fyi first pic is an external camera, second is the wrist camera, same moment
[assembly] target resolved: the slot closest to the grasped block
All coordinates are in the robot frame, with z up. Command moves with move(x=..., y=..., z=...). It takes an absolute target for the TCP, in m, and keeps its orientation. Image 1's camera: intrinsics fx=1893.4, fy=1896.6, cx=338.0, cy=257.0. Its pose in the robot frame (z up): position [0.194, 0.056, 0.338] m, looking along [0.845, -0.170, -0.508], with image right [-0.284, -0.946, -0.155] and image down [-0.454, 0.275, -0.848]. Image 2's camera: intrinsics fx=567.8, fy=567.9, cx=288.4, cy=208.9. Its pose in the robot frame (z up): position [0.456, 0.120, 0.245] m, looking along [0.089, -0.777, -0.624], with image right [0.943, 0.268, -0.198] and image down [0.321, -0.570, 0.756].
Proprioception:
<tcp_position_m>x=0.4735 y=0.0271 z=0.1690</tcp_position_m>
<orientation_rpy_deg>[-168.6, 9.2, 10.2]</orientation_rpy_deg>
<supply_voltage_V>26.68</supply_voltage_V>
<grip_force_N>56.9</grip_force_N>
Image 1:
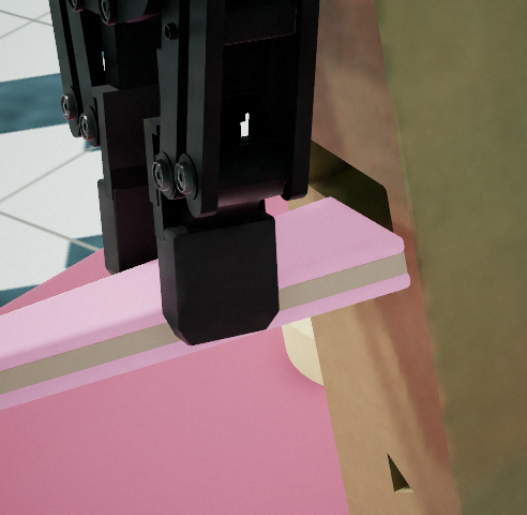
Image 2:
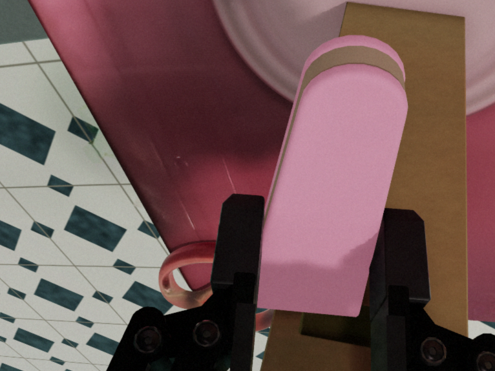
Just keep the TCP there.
move(x=0.4735, y=0.0271, z=0.1690)
